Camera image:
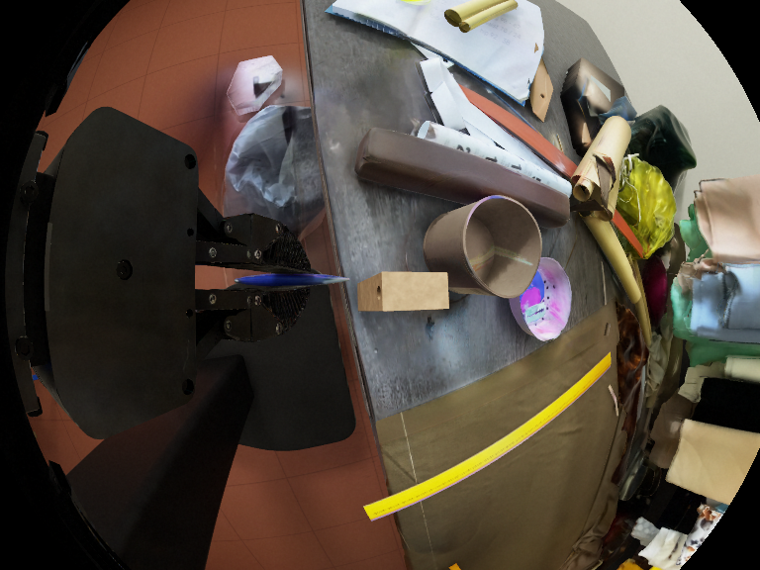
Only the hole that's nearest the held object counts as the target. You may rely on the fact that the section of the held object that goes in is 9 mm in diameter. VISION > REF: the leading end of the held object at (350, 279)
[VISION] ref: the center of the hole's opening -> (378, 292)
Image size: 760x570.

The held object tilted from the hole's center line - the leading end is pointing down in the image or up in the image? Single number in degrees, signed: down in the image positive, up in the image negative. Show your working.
Leading end at (350, 279)
50 mm back along its center line: (281, 279)
If it were straight, that would be at (280, 279)
The difference has a component of 0.3 px down in the image
At about 1.41 px/mm, that's 0.3 / 1.41 = 0.2 mm
Its back end leans asin(0.2 / 50) = 0° that way
Answer: 0
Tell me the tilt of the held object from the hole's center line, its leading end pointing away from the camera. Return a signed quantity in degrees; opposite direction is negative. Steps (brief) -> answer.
If it were straight, the held object would be seen about 80° from end-on
It's seen about 85° from end-on
Its back end leans 85 - 80 = 5° away from the camera, so its leading end points towards the camera
Answer: -5
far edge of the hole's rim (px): (377, 292)
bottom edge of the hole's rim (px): (378, 299)
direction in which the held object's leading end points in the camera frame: [0.98, -0.01, 0.19]
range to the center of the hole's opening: 21.0 cm
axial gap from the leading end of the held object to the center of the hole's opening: 21.3 mm
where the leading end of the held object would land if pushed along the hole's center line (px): (378, 279)
